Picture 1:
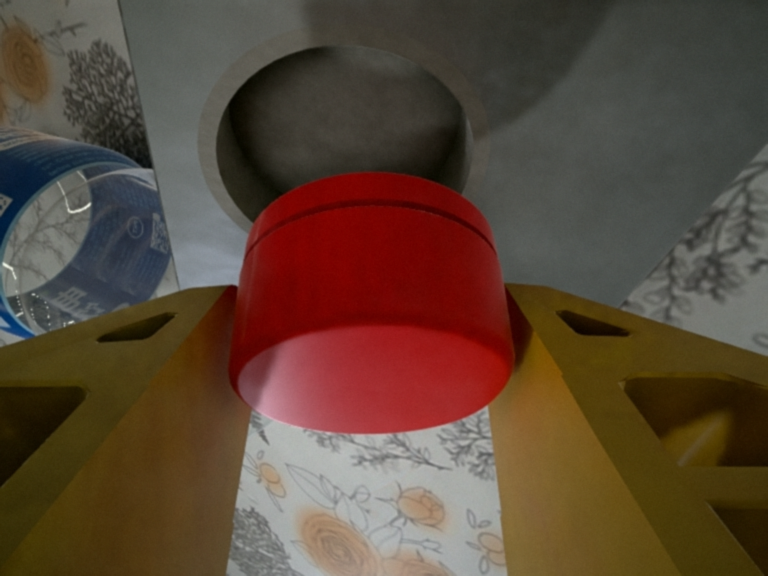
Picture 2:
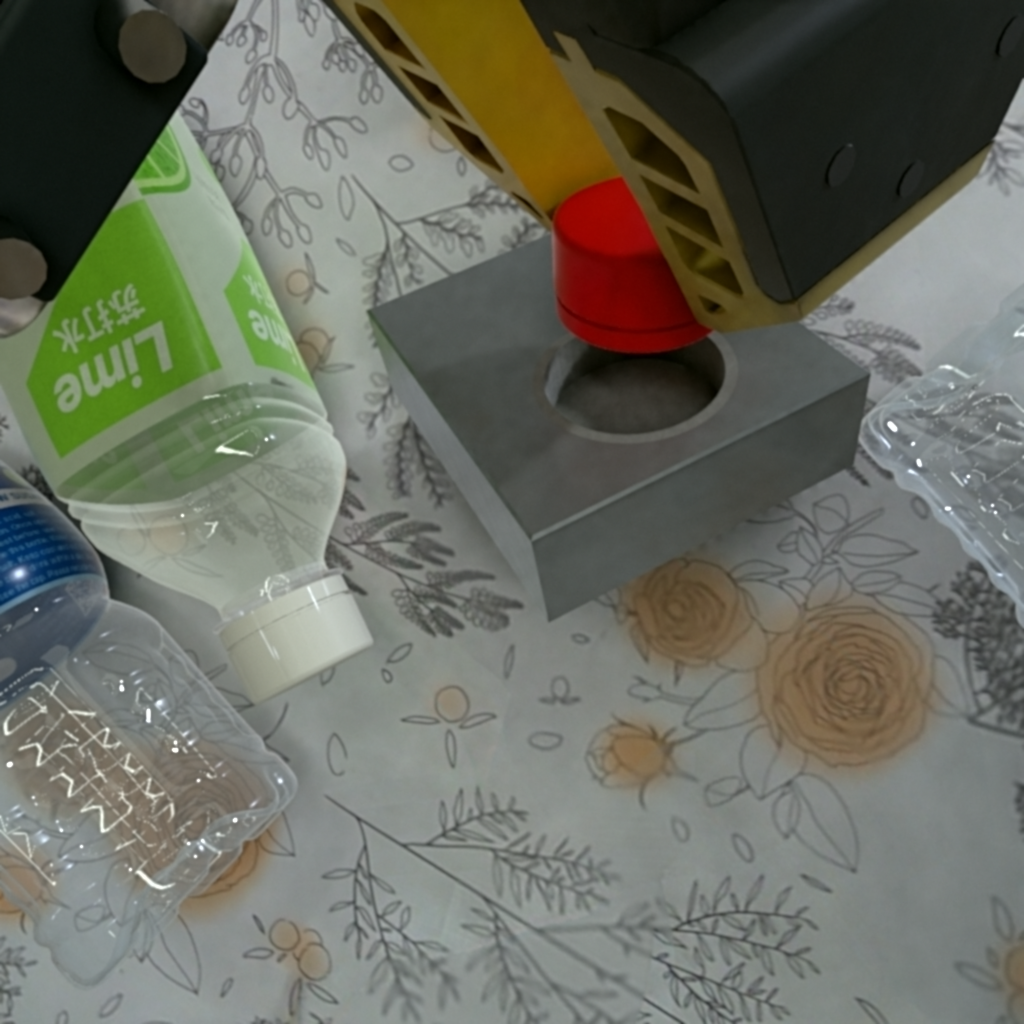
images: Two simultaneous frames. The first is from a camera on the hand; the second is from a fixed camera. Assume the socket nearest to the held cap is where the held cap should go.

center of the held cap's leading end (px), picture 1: [371, 262]
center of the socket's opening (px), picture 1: [347, 171]
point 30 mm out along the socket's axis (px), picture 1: [346, 386]
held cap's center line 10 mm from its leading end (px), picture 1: [373, 334]
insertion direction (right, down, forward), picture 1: [-0.04, -0.78, 0.62]
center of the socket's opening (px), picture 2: [633, 372]
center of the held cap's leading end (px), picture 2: [641, 302]
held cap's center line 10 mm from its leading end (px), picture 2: [643, 250]
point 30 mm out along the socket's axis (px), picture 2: [622, 219]
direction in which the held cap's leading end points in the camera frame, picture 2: [0.09, 0.69, 0.71]
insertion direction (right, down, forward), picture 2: [0.16, 0.66, 0.74]
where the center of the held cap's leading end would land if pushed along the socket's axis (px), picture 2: [644, 351]
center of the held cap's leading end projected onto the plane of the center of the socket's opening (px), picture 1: [369, 202]
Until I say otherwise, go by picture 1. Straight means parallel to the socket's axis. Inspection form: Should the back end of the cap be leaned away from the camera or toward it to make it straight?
The back end should be leaned 4° toward the camera.
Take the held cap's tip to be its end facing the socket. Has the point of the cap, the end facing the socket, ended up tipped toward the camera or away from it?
Toward the camera
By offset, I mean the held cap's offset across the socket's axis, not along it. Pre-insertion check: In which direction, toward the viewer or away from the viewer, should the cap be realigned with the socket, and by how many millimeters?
Toward the viewer, 5.2 mm
